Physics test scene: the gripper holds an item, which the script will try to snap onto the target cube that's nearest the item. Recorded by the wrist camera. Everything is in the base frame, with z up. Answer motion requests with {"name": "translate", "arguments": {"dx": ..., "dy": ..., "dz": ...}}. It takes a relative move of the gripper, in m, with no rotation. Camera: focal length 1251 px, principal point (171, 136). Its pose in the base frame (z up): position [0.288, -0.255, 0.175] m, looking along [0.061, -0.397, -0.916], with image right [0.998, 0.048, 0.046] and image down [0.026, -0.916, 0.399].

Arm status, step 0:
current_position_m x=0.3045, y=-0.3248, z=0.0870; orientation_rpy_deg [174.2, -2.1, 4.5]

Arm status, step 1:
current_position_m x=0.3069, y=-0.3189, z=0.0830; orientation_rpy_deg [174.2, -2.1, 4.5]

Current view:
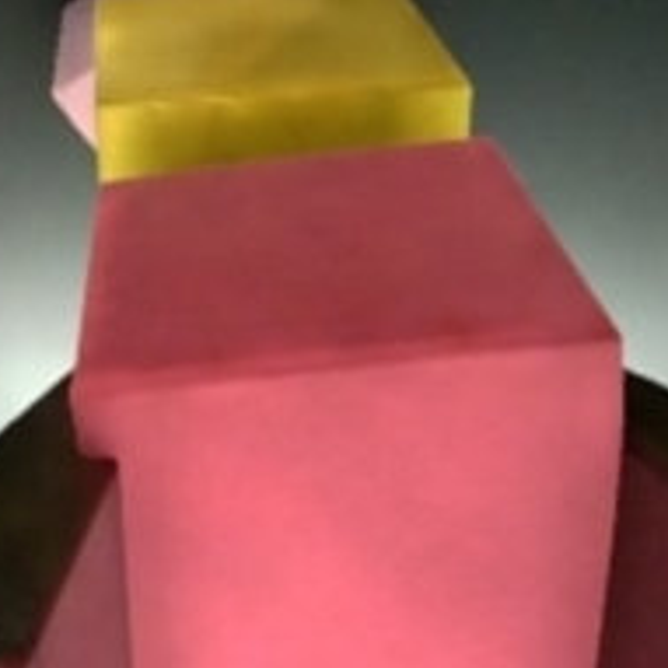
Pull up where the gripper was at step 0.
x=0.3045, y=-0.3248, z=0.0870
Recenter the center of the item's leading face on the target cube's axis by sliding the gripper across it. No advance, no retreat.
{"name": "translate", "arguments": {"dx": -0.0016, "dy": 0.0042, "dz": 0.0000}}
